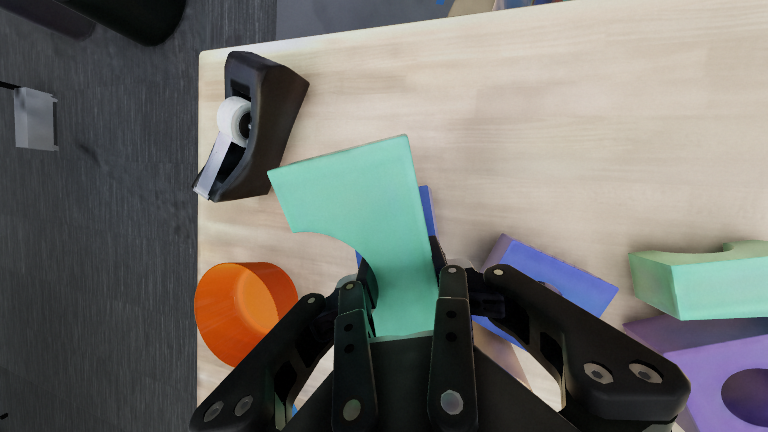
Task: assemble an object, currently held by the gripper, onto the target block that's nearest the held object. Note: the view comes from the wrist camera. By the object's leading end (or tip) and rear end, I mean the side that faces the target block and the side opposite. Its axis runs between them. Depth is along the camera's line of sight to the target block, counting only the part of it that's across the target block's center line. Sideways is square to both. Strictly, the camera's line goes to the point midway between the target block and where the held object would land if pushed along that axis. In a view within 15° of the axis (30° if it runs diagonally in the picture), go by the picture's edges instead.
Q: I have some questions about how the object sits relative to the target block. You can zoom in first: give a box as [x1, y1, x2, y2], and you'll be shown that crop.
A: [200, 60, 560, 420]
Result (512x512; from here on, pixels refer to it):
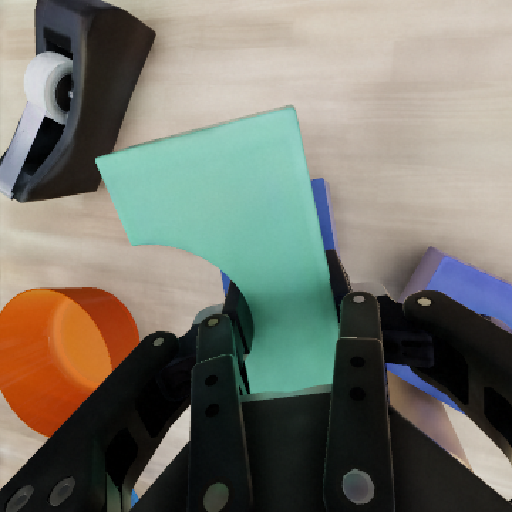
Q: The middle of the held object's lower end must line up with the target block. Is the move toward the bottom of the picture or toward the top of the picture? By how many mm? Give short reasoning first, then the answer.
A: Leading end at [254, 268], target block at [272, 247]
Gap along the axis ≈ 33.3 mm
Pushed straight on, it lands at [270, 257]
Its miss has a component of 8.1 px toward the bottom of the picture
Scale that way ≈ 1.6 px/mm
Offset = 8.1 / 1.6 = 5.1 mm
Final answer: up, 5.1 mm
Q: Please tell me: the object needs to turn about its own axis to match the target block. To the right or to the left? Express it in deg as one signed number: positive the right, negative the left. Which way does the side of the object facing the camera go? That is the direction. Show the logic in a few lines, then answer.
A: Across its leading end, its midline runs from [188, 280] to [325, 255]
Matched to the target block, that would run from [188, 279] to [325, 257]
So it's rolled about 1° to the left
Final answer: 1
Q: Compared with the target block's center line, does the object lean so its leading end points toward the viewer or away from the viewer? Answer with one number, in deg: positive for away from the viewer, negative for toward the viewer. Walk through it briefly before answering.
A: Leading end at [254, 268]
30 mm back along its center line: [248, 302]
If it were straight, that would be at [234, 282]
The difference has a component of 0.0 px away from the viewer
At about 2.07 px/mm, that's 0.0 / 2.07 = 0.0 mm
Its rear end leans asin(0.0 / 30) = 0° that way
Final answer: 0
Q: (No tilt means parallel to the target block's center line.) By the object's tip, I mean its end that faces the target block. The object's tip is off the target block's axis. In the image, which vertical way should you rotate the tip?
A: Down
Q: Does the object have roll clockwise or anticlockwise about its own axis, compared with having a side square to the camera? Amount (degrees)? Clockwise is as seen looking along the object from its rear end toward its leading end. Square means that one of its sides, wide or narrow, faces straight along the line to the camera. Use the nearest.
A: anticlockwise, 24 deg
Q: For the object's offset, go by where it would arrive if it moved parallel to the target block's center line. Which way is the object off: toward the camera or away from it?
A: Away from the camera, 4.7 mm.
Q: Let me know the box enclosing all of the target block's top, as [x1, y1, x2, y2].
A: [207, 176, 343, 310]
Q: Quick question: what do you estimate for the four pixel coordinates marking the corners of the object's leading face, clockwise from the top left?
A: [137, 143], [294, 102], [347, 367], [227, 382]
